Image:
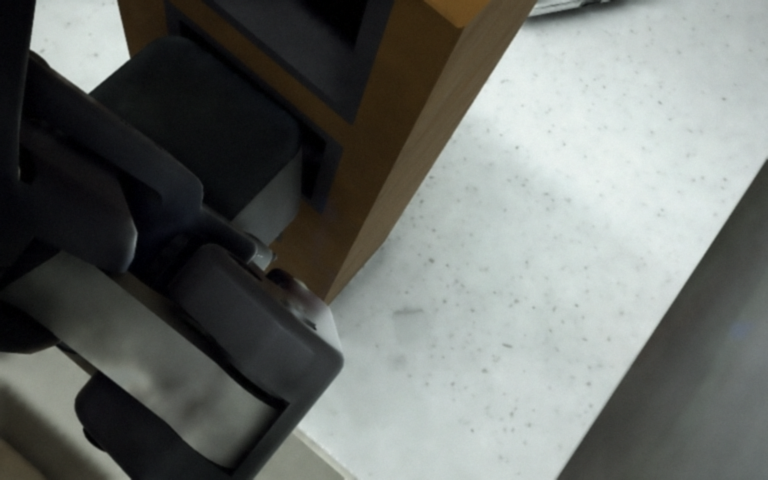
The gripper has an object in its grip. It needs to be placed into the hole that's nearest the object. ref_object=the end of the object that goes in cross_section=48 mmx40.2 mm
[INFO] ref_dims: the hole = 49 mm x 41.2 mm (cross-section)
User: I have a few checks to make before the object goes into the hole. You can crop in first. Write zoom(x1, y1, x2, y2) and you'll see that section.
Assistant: zoom(50, 0, 420, 370)
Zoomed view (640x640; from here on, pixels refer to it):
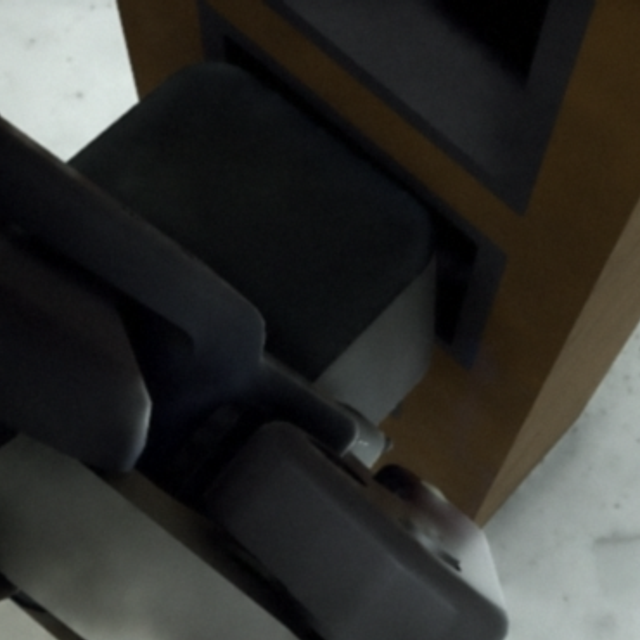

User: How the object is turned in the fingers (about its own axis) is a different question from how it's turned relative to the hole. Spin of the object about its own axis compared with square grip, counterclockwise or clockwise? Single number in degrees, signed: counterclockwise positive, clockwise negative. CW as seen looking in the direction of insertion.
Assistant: 1

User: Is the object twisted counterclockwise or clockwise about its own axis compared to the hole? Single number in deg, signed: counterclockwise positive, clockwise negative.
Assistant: 5

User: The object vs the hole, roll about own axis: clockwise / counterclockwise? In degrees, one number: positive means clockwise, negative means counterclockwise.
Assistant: -5

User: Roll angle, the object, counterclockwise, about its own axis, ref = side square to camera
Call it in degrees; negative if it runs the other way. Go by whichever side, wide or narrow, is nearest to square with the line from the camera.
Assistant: 23

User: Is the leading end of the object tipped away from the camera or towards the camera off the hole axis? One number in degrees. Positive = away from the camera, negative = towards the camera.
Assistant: 0

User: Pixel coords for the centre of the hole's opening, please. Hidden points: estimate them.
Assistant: (346, 202)

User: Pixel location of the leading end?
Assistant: (342, 204)

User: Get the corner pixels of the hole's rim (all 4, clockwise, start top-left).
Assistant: (222, 30), (480, 245), (451, 347), (237, 167)

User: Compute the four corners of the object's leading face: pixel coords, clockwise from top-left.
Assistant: (233, 52), (443, 215), (437, 334), (261, 194)

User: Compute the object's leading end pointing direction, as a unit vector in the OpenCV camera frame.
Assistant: [0.62, -0.70, 0.36]

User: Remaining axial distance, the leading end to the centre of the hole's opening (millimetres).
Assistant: 0.8 mm

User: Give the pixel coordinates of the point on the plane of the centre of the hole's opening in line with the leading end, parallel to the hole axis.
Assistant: (346, 200)
